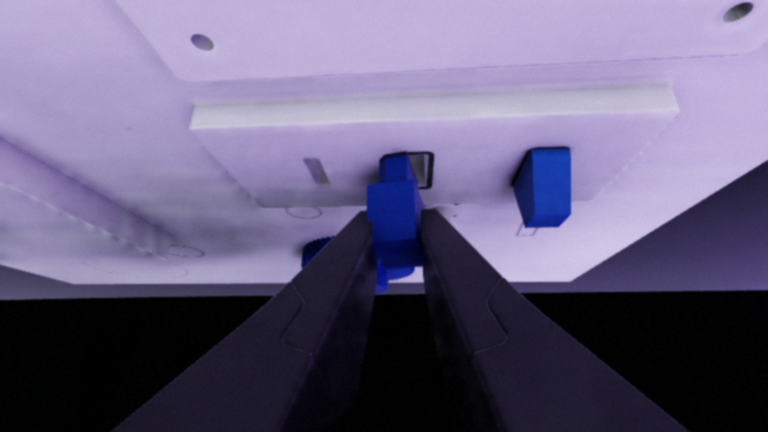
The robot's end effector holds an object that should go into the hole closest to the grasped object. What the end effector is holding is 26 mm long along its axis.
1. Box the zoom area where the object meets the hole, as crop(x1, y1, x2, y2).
crop(320, 100, 500, 280)
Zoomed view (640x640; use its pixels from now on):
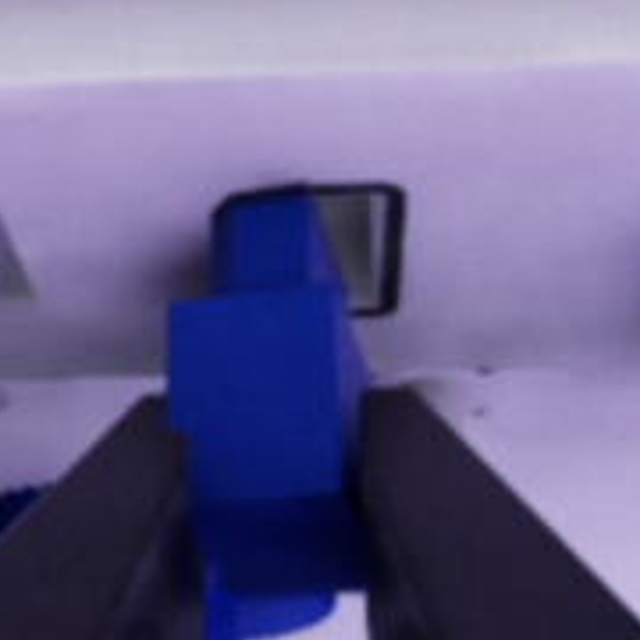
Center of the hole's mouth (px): (315, 257)
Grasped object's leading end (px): (280, 246)
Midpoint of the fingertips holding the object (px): (295, 422)
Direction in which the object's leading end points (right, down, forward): [0.00, -0.90, 0.43]
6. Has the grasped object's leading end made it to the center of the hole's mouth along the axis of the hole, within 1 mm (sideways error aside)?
Yes
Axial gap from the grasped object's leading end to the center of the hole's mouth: 1 mm
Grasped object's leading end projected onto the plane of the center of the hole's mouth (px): (280, 239)
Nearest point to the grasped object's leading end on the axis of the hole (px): (315, 264)
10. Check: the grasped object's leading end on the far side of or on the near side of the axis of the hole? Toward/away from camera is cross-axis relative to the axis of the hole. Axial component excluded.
Near side
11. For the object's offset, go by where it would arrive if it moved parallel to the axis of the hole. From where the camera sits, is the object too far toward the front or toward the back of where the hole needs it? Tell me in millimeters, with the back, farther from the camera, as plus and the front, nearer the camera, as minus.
-3 mm
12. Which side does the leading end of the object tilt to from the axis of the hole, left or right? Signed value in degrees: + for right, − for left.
-1
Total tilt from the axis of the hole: 3°
